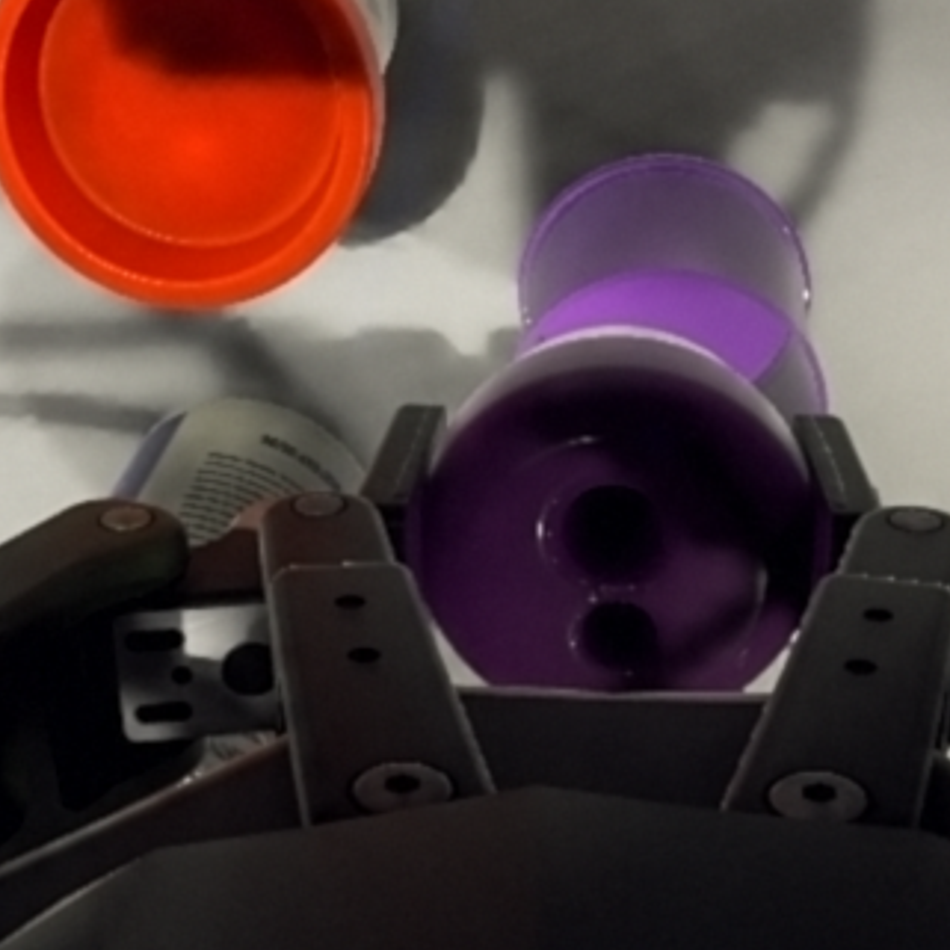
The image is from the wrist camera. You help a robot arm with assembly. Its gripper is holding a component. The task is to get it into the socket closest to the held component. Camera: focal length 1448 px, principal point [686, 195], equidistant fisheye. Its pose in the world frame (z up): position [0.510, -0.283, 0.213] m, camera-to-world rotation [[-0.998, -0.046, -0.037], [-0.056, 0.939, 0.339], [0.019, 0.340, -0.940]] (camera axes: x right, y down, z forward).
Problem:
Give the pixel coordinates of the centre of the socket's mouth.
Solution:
[666, 417]
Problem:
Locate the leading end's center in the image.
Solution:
[619, 475]
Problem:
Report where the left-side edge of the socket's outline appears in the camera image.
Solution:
[512, 414]
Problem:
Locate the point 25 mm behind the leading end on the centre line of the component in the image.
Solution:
[616, 566]
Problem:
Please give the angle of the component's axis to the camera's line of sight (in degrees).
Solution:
24°
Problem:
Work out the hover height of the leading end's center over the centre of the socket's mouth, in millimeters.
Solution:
13 mm
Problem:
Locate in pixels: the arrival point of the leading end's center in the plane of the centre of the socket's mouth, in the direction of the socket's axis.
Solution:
[621, 426]
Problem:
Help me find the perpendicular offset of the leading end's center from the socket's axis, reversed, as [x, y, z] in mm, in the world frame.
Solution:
[-5.9, -1.6, 0.0]
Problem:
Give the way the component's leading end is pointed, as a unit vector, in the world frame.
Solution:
[0.01, 0.12, -0.99]
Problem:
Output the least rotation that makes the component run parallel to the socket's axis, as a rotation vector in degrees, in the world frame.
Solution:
[-7, 0, 0]
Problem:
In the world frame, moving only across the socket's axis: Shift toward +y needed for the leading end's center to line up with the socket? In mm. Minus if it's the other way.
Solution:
-2
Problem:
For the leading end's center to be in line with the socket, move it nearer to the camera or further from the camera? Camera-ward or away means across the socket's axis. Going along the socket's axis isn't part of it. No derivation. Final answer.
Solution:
nearer
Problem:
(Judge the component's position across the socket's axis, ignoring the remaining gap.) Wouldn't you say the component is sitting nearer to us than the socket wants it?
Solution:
No
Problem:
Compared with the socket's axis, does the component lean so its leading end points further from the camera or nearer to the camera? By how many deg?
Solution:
further, 7°
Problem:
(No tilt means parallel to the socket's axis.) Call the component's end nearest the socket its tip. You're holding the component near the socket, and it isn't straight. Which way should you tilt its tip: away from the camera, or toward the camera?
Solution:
toward
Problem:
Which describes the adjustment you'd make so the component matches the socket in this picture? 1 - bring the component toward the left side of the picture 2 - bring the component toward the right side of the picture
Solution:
2
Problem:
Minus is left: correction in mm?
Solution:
6 mm
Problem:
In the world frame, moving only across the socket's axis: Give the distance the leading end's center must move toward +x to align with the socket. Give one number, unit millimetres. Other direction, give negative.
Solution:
-6
